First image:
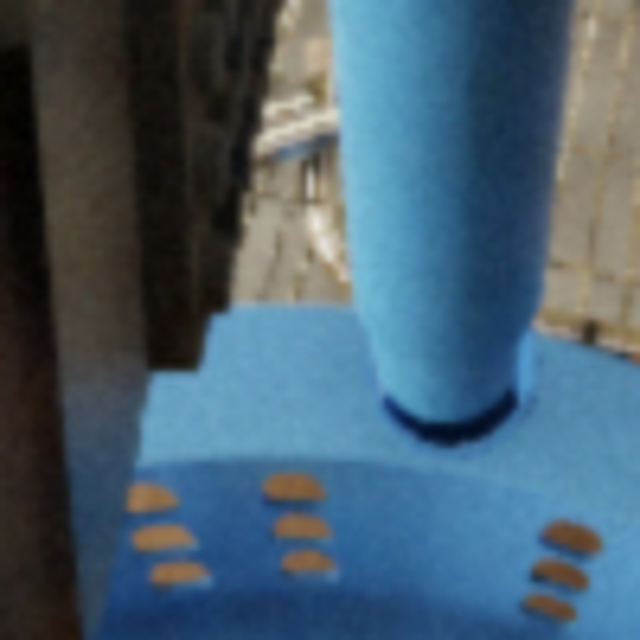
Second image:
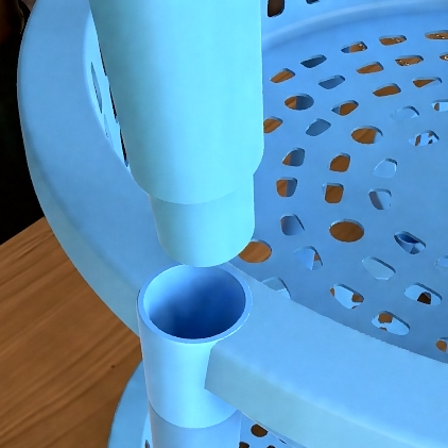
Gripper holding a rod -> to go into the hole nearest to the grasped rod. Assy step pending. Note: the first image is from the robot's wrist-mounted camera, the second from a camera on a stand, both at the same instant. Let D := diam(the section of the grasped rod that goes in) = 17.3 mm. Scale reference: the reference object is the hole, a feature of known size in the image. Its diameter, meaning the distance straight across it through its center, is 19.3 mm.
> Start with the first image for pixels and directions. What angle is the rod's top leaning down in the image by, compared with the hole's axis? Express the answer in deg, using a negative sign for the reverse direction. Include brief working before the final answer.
Lower end at (446, 349)
50 mm back along its center line: (451, 118)
If it were straight, that would be at (448, 200)
The difference has a component of 84.5 px up in the image
At about 10.39 px/mm, that's 84.5 / 10.39 = 8.1 mm
Its top leans asin(8.1 / 50) = 9° that way, so its lower end points down in the image
Answer: -9

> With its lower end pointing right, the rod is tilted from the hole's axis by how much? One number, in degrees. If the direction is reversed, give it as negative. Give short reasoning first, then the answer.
Lower end at (446, 349)
50 mm back along its center line: (451, 118)
If it were straight, that would be at (448, 200)
The difference has a component of 1.1 px right
At about 10.65 px/mm, that's 1.1 / 10.65 = 0.1 mm
Its top leans asin(0.1 / 50) = 0° that way
Answer: 0

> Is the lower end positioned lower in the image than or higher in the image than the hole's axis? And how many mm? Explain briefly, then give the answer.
Lower end at (446, 349), hole at (452, 362)
Gap along the axis ≈ 16.2 mm
Pushed straight in, it lands at (446, 385)
Its miss has a component of 22.5 px down in the image
Scale that way ≈ 8.38 px/mm
Offset = 22.5 / 8.38 = 2.7 mm
Answer: 2.7 mm lower
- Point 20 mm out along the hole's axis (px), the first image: (453, 316)
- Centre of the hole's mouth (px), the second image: (194, 299)
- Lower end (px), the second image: (206, 230)
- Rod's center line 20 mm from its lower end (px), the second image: (194, 144)
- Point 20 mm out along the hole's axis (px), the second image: (193, 220)
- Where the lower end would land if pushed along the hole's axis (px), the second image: (205, 293)

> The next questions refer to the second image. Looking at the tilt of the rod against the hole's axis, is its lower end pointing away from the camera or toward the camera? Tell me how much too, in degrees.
8° away
